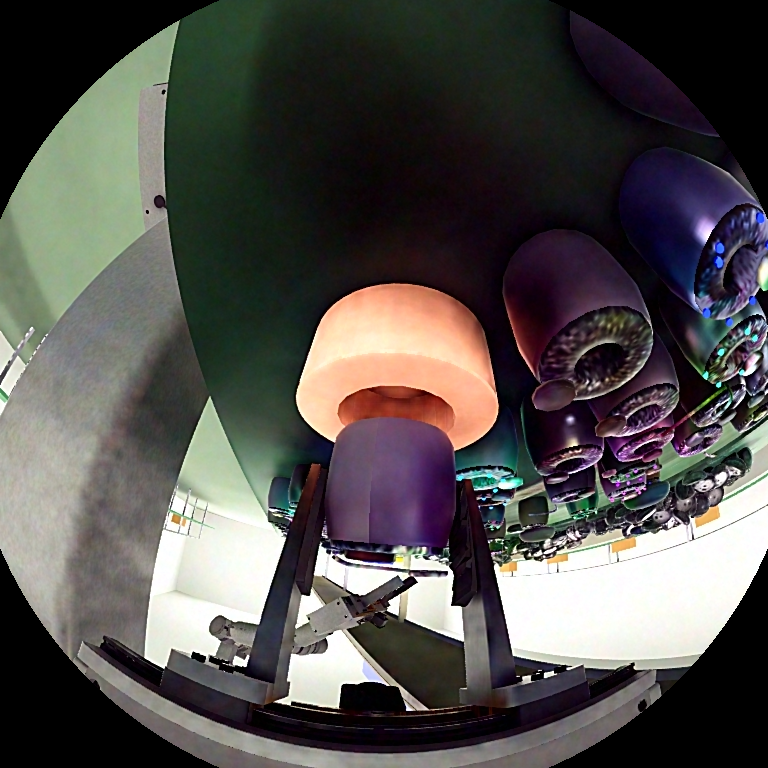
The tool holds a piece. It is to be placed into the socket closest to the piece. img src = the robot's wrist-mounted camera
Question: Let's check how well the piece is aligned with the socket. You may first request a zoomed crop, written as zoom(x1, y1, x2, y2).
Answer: zoom(230, 310, 560, 640)
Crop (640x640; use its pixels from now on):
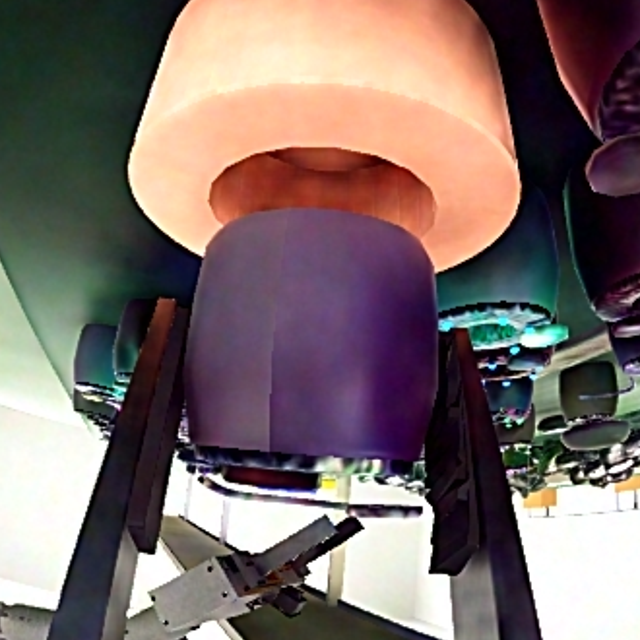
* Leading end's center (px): (319, 256)
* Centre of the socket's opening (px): (322, 214)
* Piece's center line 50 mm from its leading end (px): (300, 486)
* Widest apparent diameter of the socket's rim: 229 px
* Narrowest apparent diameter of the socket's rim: 113 px
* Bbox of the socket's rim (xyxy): [208, 146, 436, 261]
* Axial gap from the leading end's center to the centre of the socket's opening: 10.5 mm
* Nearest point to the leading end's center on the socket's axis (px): (319, 255)
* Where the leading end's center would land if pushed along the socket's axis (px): (322, 215)
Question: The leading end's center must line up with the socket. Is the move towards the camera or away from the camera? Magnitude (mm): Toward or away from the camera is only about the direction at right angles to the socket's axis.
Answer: Towards, 0.6 mm
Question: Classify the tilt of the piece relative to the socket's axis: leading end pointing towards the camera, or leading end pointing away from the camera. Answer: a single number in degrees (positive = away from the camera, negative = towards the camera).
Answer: -2.6
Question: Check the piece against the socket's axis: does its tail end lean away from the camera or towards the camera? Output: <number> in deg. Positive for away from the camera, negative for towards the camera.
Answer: +2.6
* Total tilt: 2.6°
